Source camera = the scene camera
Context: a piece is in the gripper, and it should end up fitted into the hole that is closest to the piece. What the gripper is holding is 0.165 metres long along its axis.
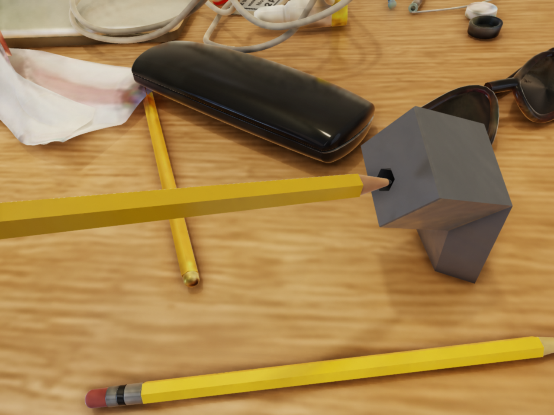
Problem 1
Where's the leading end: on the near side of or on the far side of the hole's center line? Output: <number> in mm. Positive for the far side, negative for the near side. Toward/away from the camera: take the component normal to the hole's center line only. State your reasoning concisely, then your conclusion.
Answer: Leading end at (390, 181), hole at (384, 179)
Gap along the axis ≈ 7.2 mm
Pushed straight in, it lands at (407, 183)
Its miss has a component of 22.9 px to the near side
Scale that way ≈ 2.3 px/mm
Offset = 22.9 / 2.3 = 10.0 mm
So: -10.0

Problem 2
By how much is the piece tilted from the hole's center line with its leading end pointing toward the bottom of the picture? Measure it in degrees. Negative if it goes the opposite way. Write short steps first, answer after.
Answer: Leading end at (390, 181)
50 mm back along its center line: (242, 196)
If it were straight, that would be at (242, 163)
The difference has a component of 32.9 px toward the bottom of the picture
At about 4.09 px/mm, that's 32.9 / 4.09 = 8.0 mm
Its back end leans asin(8.0 / 50) = 9° that way, so its leading end points toward the top of the picture
So: -9

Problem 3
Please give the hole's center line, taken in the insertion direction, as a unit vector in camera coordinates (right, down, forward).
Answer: [0.86, 0.06, 0.51]
